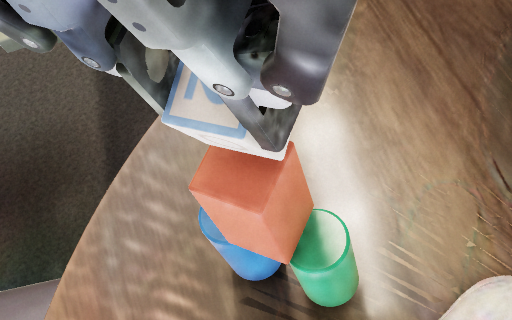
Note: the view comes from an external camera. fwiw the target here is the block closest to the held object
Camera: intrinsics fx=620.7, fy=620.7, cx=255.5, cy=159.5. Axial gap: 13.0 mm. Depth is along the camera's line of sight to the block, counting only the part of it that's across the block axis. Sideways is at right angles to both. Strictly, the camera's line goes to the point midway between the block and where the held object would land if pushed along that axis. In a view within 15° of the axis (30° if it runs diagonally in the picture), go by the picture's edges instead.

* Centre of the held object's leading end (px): (256, 110)
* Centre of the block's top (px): (240, 164)
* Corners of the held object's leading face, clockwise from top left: (231, 62), (308, 74), (284, 162), (207, 144)
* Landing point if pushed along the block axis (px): (264, 128)
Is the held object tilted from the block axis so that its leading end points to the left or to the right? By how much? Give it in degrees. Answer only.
17.1° right
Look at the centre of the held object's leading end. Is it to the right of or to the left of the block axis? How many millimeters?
13 mm right
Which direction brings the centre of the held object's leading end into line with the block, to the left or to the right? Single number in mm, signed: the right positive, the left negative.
-13
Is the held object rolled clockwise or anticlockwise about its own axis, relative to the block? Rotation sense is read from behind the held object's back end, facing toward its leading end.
Anticlockwise
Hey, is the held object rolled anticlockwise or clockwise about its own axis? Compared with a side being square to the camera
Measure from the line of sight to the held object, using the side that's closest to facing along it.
Anticlockwise
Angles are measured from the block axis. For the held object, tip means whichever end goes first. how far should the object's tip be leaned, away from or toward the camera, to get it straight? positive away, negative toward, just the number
-6.6°
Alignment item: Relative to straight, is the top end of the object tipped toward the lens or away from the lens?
The top end is tipped 6.6° toward the lens.
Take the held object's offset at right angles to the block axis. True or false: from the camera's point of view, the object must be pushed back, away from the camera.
False
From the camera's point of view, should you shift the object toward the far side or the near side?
The near side
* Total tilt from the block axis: 18.3°
